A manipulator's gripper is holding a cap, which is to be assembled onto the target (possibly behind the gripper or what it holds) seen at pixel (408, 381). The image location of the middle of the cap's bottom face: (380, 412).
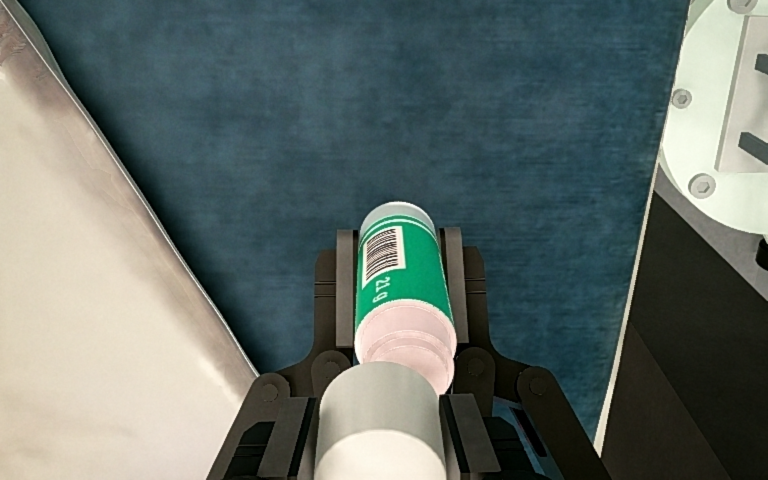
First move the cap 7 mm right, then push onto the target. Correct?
No. Tilt the cap's tail end 2° to the far side, pivoting on its leading end. Then make that move, and guide it straight on.

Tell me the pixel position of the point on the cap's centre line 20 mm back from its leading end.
(380, 472)

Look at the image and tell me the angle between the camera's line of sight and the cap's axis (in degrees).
34°

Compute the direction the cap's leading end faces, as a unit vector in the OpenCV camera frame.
[-0.01, -0.37, 0.93]

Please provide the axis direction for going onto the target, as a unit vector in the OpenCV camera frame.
[-0.02, -0.40, 0.92]

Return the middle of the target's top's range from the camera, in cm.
18.1 cm

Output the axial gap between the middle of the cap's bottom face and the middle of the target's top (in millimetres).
13 mm

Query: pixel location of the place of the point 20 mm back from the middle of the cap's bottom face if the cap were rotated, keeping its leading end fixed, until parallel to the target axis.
(381, 475)

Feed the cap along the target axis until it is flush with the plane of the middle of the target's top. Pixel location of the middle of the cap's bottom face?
(379, 379)

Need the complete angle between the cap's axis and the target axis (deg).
2°
